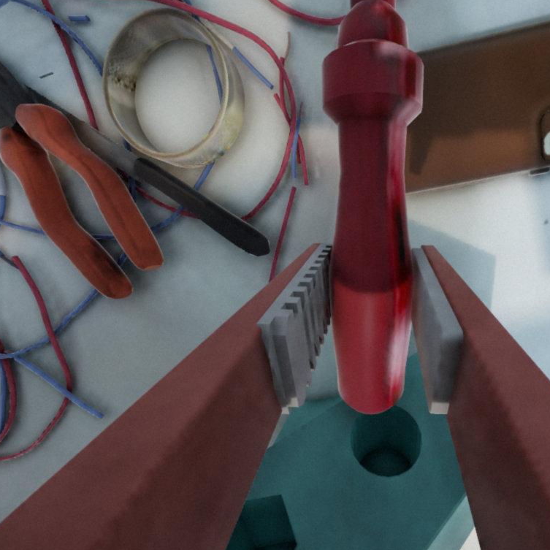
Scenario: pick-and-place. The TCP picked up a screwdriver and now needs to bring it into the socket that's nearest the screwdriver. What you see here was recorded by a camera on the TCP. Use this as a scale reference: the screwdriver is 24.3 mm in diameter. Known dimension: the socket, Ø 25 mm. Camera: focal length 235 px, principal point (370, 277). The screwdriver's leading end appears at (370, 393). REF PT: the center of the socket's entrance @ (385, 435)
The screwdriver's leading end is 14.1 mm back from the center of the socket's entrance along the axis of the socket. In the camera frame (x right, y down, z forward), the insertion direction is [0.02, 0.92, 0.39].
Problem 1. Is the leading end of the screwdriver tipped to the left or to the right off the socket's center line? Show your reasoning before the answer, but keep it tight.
Leading end at (370, 393)
50 mm back along its center line: (371, 255)
If it were straight, that would be at (366, 258)
The difference has a component of 4.8 px to the right
At about 3.64 px/mm, that's 4.8 / 3.64 = 1.3 mm
Its back end leans asin(1.3 / 50) = 1° that way, so its leading end points to the left
Answer: Left
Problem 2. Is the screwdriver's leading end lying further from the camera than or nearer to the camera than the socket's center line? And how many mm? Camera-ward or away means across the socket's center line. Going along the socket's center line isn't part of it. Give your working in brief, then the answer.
Leading end at (370, 393), socket at (385, 435)
Gap along the axis ≈ 14.1 mm
Pushed straight in, it lands at (371, 420)
Its miss has a component of 14.3 px further from the camera
Scale that way ≈ 2.69 px/mm
Offset = 14.3 / 2.69 = 5.3 mm
Answer: 5.3 mm further
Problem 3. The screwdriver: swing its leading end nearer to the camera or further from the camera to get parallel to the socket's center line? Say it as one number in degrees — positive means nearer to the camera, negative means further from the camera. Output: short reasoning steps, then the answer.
Leading end at (370, 393)
50 mm back along its center line: (371, 255)
If it were straight, that would be at (366, 258)
The difference has a component of 3.7 px further from the camera
At about 1.15 px/mm, that's 3.7 / 1.15 = 3.2 mm
Its back end leans asin(3.2 / 50) = 4° that way, so its leading end points nearer to the camera
Answer: -4
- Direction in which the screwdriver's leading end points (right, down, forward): [0.00, 0.94, 0.33]
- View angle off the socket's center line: 33 degrees
